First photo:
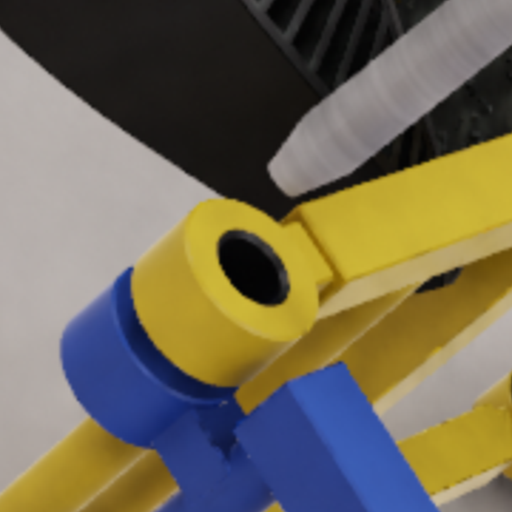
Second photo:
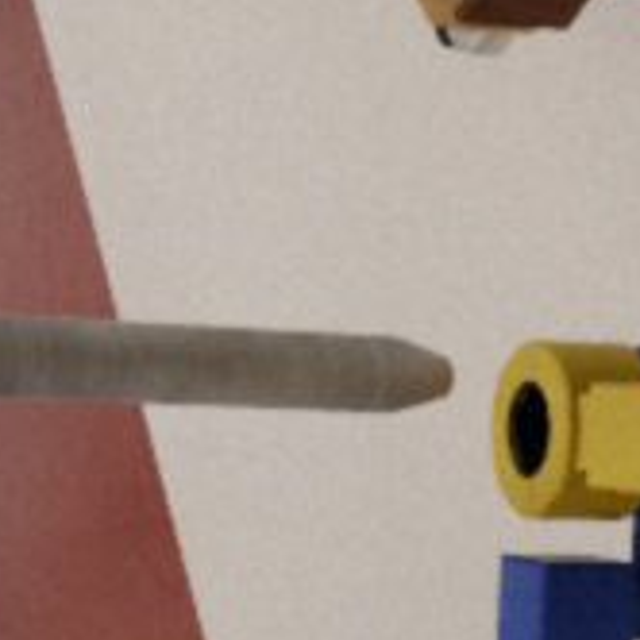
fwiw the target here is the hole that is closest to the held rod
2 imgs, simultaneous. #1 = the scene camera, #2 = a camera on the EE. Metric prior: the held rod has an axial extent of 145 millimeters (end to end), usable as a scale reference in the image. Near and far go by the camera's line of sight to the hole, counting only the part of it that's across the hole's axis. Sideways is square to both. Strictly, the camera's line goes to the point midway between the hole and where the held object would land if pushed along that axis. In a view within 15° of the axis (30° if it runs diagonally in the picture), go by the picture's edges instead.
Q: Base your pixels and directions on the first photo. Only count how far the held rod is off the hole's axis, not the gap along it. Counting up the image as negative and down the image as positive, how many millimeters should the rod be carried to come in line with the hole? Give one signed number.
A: +4 mm

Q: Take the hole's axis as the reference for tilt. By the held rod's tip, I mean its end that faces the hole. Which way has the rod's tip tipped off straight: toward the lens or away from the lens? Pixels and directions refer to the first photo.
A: Toward the lens, by 15.8°.

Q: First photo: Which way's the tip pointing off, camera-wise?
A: Toward the camera.

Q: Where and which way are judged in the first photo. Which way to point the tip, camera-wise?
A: Away from the camera.
